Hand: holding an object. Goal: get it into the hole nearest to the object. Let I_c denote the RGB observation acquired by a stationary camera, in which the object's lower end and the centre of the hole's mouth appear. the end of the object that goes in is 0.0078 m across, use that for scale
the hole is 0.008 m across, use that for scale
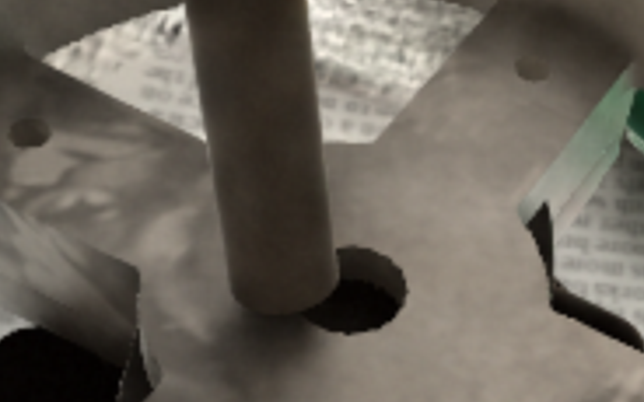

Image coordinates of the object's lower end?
x=284, y=279
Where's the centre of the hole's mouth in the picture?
x=350, y=289
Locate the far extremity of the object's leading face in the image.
x=287, y=245
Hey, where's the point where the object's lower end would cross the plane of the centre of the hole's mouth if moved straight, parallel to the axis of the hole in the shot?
x=283, y=297
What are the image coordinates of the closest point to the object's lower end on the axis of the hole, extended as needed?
x=351, y=271
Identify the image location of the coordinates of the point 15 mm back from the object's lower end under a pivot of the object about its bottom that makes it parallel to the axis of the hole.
x=285, y=148
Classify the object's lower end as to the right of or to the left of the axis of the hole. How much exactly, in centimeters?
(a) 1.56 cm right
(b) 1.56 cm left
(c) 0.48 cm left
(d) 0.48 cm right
c
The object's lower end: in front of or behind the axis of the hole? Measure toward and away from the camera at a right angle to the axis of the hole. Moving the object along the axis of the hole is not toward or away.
In front
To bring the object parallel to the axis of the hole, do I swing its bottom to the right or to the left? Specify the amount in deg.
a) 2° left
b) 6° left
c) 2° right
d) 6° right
b
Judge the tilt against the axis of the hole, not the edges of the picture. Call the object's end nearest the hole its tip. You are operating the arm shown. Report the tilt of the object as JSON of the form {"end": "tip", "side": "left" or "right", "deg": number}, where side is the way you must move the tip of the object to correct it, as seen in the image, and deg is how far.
{"end": "tip", "side": "left", "deg": 6}
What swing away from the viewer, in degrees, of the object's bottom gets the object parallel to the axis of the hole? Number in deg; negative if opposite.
12
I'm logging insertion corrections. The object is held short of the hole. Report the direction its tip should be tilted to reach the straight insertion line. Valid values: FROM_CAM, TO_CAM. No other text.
FROM_CAM
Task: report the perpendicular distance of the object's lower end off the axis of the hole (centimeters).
0.48 cm
